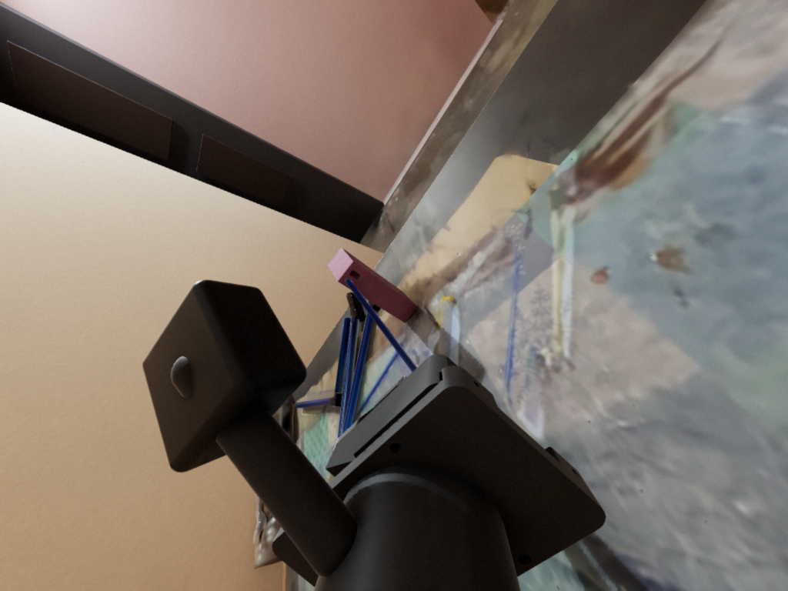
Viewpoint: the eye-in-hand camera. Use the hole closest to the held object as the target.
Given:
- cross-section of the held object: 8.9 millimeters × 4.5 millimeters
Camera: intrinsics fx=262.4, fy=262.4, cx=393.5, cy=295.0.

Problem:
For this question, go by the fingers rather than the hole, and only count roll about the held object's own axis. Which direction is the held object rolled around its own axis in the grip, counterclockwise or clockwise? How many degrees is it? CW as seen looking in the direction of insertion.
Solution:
Hard to tell from this view: probably between 21.0° clockwise and 7.0° counterclockwise. I'd look again from closer, or from another side.
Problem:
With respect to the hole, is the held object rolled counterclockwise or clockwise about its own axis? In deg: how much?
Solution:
Hard to tell from this view: somewhere between 36.0° clockwise and 8.0° clockwise. A closer look or another angle would help.
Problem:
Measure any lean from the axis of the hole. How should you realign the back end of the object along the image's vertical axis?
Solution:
Tilt it up
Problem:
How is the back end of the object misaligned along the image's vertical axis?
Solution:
Tilted down
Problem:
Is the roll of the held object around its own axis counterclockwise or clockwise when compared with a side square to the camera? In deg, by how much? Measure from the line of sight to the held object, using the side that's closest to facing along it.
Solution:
Hard to tell from this view: somewhere between 14.0° clockwise and 13.0° counterclockwise. A closer look or another angle would help.
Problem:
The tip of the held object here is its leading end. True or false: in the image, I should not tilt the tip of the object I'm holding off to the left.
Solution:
True
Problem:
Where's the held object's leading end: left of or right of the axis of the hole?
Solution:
Left
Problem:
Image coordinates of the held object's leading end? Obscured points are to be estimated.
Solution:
(348, 281)
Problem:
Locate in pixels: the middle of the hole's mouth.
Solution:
(354, 274)
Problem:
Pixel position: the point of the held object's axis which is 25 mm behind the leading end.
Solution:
(363, 300)
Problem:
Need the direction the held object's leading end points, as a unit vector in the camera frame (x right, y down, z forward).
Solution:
[-0.57, -0.69, 0.45]
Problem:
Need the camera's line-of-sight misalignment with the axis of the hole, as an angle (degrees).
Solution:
28.7
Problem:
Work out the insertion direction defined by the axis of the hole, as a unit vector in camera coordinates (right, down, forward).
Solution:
[-0.41, -0.45, 0.79]
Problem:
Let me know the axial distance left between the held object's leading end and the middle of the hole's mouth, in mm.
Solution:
14.7
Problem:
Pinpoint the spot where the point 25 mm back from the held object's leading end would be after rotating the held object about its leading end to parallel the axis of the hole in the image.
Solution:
(356, 293)
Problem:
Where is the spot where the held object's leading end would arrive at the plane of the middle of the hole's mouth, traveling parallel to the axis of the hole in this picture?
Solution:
(344, 274)
